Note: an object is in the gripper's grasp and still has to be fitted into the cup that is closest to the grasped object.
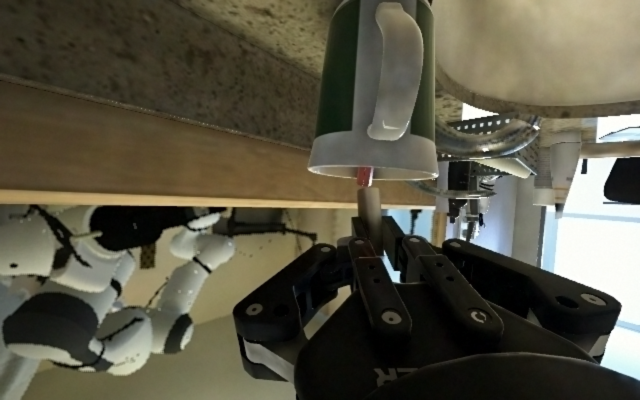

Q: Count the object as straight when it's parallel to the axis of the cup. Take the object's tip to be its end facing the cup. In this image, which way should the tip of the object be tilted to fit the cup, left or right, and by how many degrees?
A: Right, 7.9 degrees

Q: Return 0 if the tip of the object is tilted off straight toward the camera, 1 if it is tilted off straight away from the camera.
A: 1
